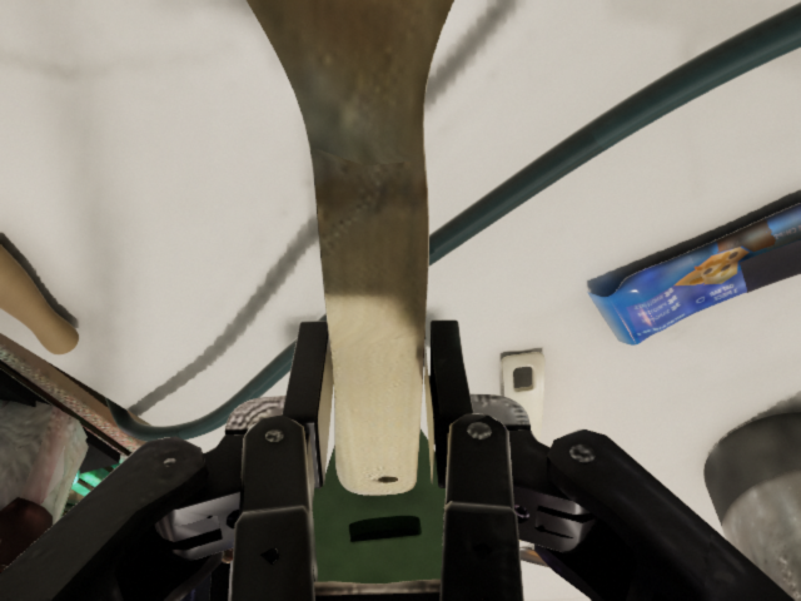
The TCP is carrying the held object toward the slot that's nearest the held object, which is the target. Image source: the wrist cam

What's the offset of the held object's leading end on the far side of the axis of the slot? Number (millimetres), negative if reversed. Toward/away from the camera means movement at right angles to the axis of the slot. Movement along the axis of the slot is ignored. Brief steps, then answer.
Leading end at (379, 488), slot at (384, 527)
Gap along the axis ≈ 31.7 mm
Pushed straight in, it lands at (379, 521)
Its miss has a component of 5.8 px away from the camera
Scale that way ≈ 2.35 px/mm
Offset = 5.8 / 2.35 = 2.5 mm
Answer: +2.5

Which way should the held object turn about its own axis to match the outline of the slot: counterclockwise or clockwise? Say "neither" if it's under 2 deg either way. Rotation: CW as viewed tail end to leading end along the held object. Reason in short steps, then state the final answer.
Across its leading end, its midline runs from (359, 488) to (398, 487)
Matched to the slot, that would run from (359, 490) to (398, 486)
So it's rolled about 5° clockwise
Answer: counterclockwise

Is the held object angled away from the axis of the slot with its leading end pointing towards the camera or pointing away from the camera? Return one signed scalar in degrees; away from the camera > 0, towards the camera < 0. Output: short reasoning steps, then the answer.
Leading end at (379, 488)
50 mm back along its center line: (376, 437)
If it were straight, that would be at (377, 419)
The difference has a component of 17.1 px towards the camera
At about 2.75 px/mm, that's 17.1 / 2.75 = 6.2 mm
Its tail end leans asin(6.2 / 50) = 7° that way, so its leading end points away from the camera
Answer: +7
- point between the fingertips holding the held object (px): (377, 350)
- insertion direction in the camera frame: [-0.01, 0.66, 0.75]
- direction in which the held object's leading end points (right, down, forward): [-0.01, 0.56, 0.83]
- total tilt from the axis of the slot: 7 deg
